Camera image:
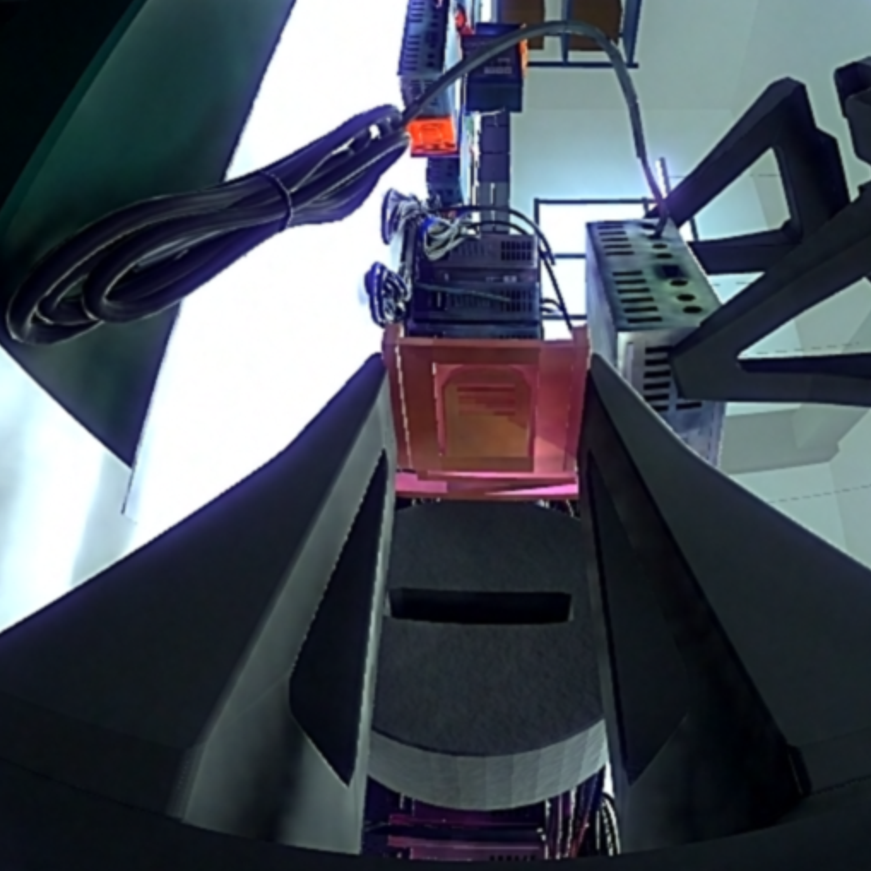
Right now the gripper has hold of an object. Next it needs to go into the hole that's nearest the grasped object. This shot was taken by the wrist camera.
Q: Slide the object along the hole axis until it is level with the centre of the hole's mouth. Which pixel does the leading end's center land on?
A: [488, 608]
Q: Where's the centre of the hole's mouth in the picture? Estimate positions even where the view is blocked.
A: [478, 607]
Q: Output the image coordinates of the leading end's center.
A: [488, 491]
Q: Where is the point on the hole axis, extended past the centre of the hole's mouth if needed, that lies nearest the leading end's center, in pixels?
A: [476, 490]
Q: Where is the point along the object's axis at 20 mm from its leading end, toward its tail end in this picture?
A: [487, 414]
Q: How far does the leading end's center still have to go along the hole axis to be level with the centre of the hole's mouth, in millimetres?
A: 33.3 mm
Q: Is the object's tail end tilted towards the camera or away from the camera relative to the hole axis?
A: towards
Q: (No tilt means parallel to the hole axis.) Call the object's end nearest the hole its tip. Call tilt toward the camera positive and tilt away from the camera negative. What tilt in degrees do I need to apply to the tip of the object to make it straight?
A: +11°
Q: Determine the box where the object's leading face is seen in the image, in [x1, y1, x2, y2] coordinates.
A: [390, 478, 585, 499]
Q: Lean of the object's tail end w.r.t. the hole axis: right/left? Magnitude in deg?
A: 0°
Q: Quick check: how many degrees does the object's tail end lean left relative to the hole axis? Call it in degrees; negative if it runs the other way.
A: 0
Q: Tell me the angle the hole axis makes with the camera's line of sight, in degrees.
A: 38°
